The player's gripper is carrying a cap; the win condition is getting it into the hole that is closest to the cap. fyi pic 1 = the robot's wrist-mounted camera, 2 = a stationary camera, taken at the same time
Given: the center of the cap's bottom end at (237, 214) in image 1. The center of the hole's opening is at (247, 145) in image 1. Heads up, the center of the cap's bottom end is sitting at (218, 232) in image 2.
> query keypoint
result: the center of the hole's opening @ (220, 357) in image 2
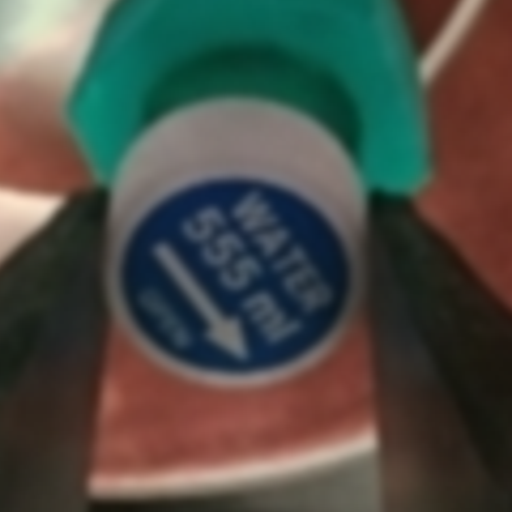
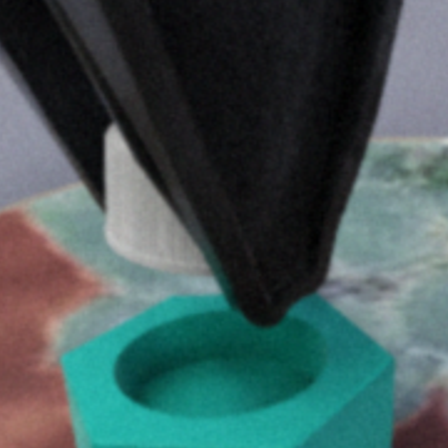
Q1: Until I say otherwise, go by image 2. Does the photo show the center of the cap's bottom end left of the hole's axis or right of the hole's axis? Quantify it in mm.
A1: Right, 1.4 mm

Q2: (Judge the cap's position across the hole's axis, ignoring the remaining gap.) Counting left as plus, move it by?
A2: 1.4 mm

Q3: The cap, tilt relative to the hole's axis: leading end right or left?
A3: Left

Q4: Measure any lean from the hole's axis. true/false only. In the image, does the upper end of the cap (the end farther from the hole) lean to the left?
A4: false
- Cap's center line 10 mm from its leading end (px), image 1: (236, 257)
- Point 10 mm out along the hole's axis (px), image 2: (214, 292)
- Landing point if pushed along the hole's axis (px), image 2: (230, 354)
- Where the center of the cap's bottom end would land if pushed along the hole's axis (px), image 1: (248, 135)
